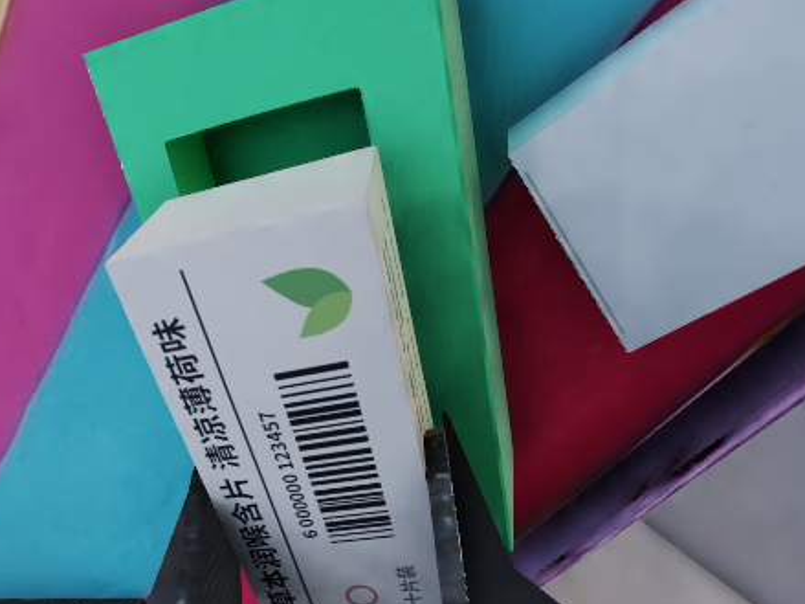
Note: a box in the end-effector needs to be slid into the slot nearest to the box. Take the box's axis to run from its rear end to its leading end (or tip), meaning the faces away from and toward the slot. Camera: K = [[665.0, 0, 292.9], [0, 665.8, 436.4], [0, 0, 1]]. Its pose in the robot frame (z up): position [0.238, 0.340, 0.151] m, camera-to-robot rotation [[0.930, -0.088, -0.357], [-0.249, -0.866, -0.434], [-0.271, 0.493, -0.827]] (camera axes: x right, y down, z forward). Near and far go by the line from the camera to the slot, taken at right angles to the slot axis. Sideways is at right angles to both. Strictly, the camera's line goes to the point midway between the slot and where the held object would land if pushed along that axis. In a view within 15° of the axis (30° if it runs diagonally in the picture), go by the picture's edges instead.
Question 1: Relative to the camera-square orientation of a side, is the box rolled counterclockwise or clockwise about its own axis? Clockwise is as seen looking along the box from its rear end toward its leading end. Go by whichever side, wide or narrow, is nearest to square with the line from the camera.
Counterclockwise
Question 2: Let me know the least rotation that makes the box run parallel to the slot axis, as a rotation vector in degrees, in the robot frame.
[-7, -6, 0]
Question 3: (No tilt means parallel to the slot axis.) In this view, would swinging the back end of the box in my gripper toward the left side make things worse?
No
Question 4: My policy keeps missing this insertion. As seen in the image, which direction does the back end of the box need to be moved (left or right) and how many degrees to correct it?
Left, 9 degrees
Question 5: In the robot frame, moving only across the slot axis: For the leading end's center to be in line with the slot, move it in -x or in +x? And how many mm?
-x, 3.1 mm
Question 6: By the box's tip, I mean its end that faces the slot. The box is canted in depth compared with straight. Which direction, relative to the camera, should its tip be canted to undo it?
Away from the camera
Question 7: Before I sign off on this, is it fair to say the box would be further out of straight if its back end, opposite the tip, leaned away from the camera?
Yes
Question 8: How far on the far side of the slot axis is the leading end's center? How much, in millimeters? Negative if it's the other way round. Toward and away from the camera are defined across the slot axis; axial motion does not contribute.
3.1
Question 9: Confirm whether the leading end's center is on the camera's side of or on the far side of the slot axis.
Far side
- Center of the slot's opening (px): (311, 334)
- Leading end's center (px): (327, 382)
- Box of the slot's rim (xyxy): [161, 84, 437, 507]
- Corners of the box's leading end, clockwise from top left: (164, 199), (377, 142), (453, 523), (294, 539)
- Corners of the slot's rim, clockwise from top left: (161, 141), (360, 84), (437, 498), (277, 507)
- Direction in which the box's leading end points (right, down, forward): [0.15, -0.59, 0.80]
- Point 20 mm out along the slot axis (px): (279, 380)
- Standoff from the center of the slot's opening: 6.5 mm
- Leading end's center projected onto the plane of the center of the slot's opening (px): (335, 367)
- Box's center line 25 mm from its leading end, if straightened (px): (288, 454)
